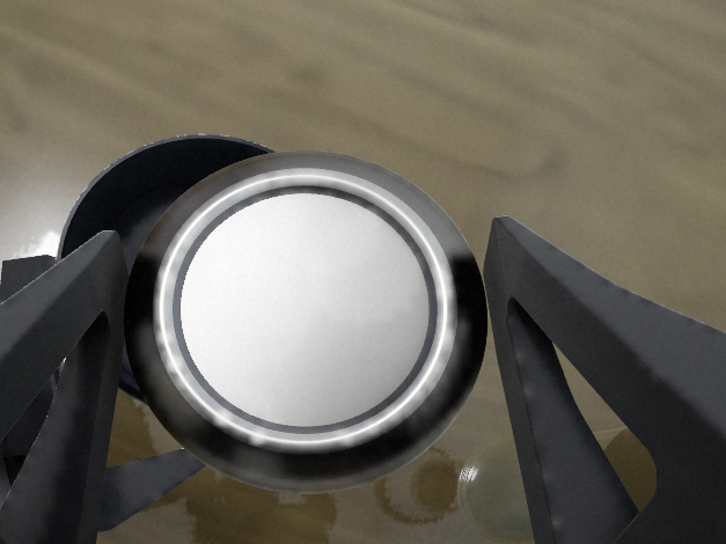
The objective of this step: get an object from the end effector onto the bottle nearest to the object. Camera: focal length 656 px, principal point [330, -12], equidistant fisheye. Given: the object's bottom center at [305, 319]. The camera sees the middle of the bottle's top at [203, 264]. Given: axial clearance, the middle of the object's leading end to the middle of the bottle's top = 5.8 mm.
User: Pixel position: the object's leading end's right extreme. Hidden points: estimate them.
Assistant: [482, 315]

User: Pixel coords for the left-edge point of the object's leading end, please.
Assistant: [130, 308]

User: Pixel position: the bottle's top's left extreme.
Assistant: [54, 246]

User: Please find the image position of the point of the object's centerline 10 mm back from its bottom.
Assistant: [304, 308]

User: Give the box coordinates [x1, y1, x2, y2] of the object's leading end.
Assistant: [129, 162, 483, 492]

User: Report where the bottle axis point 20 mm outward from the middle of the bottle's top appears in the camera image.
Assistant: [196, 228]

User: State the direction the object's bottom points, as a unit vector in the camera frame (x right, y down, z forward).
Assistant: [-0.02, 0.65, 0.76]

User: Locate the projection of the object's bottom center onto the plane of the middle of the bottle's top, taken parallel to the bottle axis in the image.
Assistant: [303, 326]

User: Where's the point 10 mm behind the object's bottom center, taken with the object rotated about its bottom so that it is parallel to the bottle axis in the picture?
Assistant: [310, 306]

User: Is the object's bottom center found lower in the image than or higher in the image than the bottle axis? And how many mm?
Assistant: Lower, 11 mm

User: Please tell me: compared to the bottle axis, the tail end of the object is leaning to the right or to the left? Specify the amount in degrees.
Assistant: Left, 5°

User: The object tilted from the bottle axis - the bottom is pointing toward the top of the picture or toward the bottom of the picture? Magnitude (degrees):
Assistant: Up, 2°

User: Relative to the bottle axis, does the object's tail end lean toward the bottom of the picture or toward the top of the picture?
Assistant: Down
